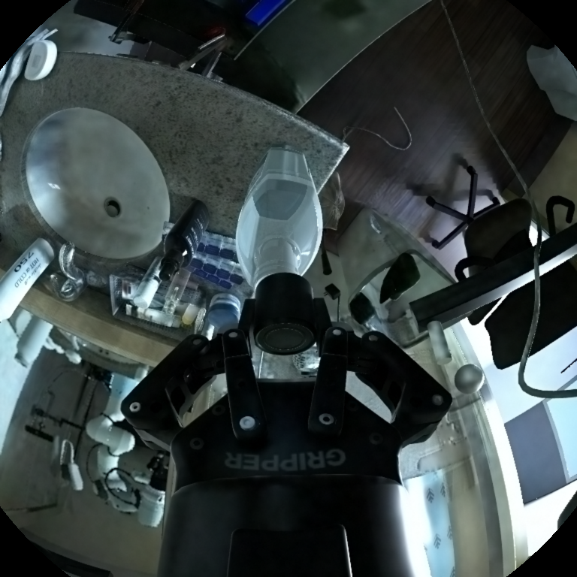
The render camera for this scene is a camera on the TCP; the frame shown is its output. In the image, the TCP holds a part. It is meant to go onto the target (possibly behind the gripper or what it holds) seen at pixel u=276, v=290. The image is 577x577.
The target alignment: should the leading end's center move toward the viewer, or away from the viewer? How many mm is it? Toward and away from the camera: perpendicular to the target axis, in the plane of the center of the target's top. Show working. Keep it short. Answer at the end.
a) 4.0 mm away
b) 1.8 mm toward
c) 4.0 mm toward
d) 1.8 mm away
Leading end at (283, 293), target at (276, 290)
Gap along the axis ≈ 4.9 mm
Pushed straight on, it lands at (283, 288)
Its miss has a component of 1.7 px toward the viewer
Scale that way ≈ 0.97 px/mm
Offset = 1.7 / 0.97 = 1.8 mm
Answer: d
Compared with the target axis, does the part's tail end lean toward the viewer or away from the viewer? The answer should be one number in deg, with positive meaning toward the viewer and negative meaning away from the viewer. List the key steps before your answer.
If it were straight, the part would be seen about 45° from end-on
It's seen about 46° from end-on
Its tail end leans 46 - 45 = 1° away from the viewer, so its leading end points toward the viewer
Answer: -1
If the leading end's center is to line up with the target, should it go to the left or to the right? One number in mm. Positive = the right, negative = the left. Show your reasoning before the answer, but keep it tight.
Leading end at (283, 293), target at (276, 290)
Gap along the axis ≈ 4.9 mm
Pushed straight on, it lands at (283, 288)
Its miss has a component of 7.5 px to the right
Scale that way ≈ 1.34 px/mm
Offset = 7.5 / 1.34 = 5.6 mm
Answer: -5.6
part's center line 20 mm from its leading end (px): (284, 314)
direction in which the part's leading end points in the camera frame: [-0.02, -0.71, 0.71]
